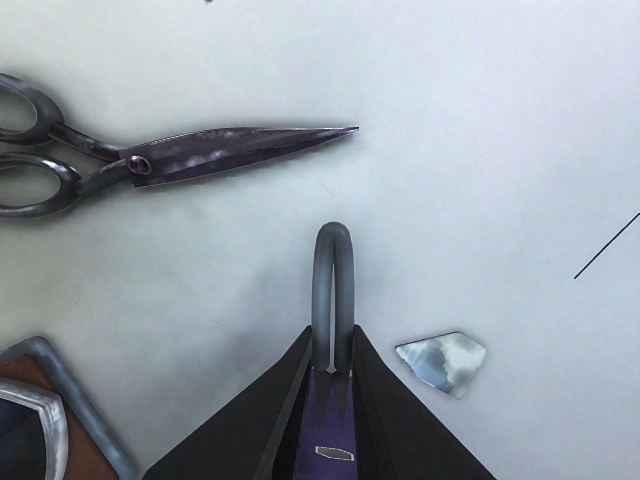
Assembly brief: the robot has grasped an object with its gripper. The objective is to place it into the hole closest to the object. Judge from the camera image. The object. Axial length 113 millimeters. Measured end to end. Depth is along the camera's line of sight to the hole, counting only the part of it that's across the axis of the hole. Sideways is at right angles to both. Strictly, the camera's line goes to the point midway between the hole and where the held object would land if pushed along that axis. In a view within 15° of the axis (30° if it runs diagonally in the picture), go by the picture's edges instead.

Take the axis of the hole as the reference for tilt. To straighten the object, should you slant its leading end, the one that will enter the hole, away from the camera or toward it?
toward

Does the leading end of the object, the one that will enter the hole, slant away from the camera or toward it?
away

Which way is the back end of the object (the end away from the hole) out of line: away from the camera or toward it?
Toward it

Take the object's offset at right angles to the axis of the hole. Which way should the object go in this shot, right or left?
It should go right.

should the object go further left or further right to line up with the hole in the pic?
further right

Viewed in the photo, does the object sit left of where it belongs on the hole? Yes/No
Yes

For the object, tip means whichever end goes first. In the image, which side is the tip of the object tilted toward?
Right

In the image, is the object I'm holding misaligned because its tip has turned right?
Yes

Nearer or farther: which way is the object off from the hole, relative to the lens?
Farther

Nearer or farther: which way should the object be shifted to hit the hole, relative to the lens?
Nearer
